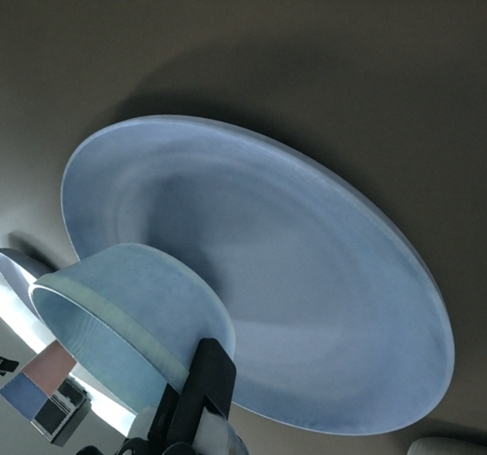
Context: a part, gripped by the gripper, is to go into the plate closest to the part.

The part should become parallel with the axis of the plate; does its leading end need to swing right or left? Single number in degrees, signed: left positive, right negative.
0
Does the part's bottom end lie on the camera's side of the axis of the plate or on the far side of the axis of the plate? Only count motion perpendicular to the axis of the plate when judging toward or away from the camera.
Far side
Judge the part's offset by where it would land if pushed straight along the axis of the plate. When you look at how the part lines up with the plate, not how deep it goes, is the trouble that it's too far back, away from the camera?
Yes
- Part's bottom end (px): (167, 299)
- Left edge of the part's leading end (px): (113, 257)
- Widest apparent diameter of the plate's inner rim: 428 px
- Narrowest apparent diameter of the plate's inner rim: 234 px
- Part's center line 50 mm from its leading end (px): (112, 370)
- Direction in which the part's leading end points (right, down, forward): [0.52, -0.55, 0.65]
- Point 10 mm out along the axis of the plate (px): (186, 320)
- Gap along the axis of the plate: 3 mm
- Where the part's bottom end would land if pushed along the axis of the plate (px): (169, 296)
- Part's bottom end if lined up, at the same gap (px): (192, 310)
